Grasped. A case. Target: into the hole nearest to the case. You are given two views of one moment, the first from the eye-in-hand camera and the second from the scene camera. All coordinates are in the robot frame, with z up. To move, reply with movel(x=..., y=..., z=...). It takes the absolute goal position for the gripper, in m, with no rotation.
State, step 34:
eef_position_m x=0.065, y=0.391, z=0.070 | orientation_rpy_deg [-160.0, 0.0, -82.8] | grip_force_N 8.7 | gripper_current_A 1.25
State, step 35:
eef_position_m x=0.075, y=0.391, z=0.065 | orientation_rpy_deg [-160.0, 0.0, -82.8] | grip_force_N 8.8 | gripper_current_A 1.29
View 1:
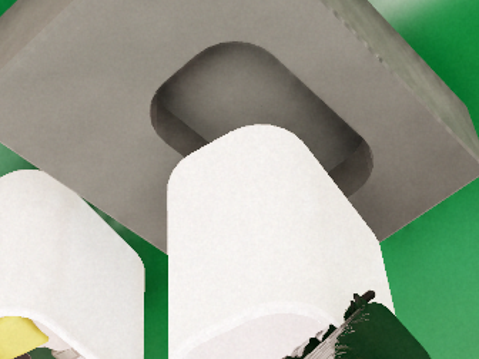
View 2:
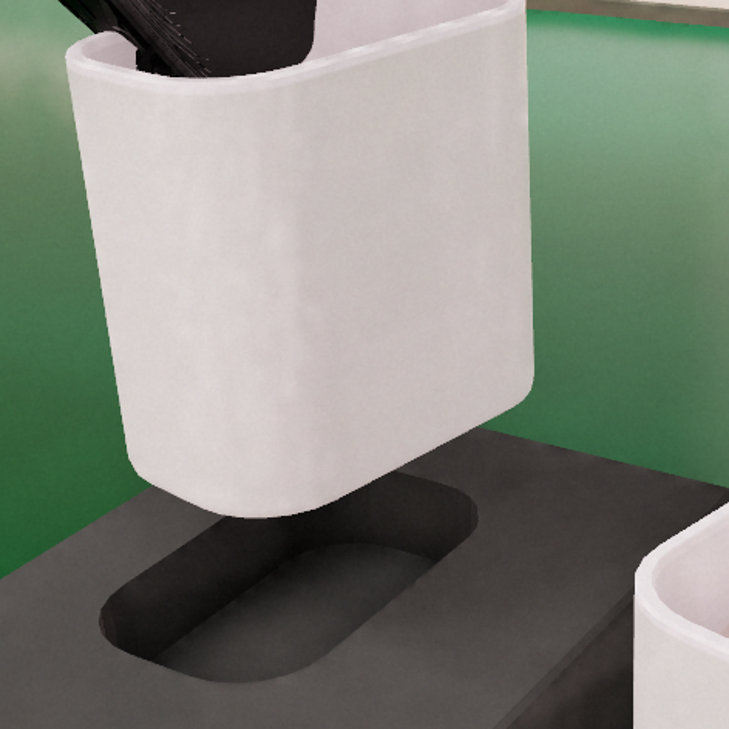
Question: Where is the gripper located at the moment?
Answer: x=0.075, y=0.391, z=0.065
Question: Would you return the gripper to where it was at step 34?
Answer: movel(x=0.065, y=0.391, z=0.070)
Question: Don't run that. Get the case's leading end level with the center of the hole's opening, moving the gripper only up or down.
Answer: movel(x=0.075, y=0.391, z=0.049)
